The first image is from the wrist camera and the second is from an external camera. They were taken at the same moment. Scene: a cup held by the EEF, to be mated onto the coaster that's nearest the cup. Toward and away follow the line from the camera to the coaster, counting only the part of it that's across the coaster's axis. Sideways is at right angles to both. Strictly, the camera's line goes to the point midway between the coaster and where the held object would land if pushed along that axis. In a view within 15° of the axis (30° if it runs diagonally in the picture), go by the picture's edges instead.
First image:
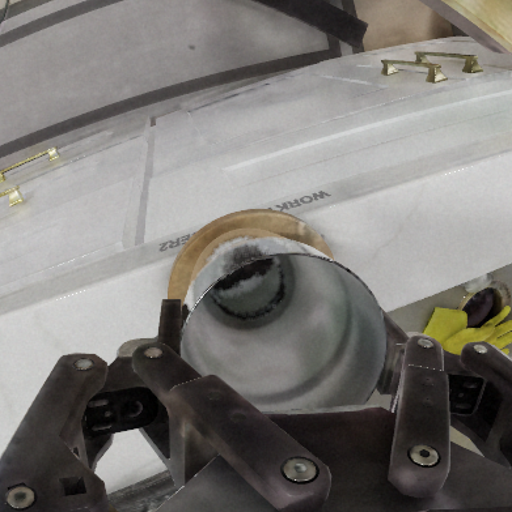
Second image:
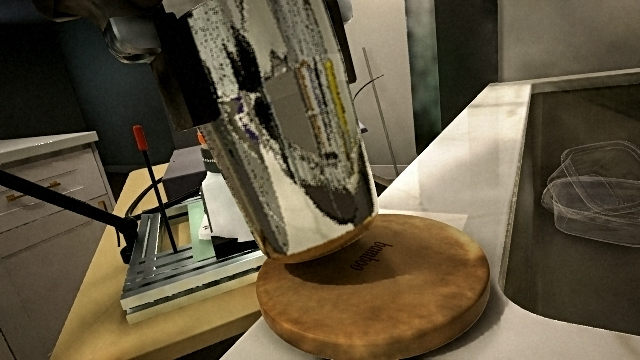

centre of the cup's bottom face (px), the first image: (245, 279)
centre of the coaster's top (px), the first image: (256, 297)
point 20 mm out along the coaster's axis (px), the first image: (263, 316)
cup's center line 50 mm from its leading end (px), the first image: (261, 308)
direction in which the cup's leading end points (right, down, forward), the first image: [-0.01, -0.23, 0.97]
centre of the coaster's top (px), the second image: (366, 258)
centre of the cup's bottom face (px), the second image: (325, 239)
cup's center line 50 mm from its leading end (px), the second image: (284, 135)
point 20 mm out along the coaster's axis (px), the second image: (360, 216)
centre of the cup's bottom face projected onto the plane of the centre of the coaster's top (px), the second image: (327, 256)
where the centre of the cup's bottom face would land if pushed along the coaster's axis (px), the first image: (242, 272)
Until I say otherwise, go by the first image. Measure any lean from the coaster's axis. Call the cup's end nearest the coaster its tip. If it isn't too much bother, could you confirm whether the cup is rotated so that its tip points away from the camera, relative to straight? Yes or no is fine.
Yes
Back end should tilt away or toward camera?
away
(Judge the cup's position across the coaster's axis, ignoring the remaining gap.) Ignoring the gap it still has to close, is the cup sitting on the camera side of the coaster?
Yes
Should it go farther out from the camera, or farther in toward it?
Farther out from the camera, 18 mm.
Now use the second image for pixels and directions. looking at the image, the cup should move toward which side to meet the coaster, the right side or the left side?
the right side
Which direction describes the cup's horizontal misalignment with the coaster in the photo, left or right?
Left
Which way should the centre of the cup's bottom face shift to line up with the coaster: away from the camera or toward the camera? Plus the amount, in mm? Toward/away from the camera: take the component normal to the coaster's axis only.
toward, 6 mm
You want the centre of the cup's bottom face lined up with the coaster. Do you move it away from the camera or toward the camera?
toward
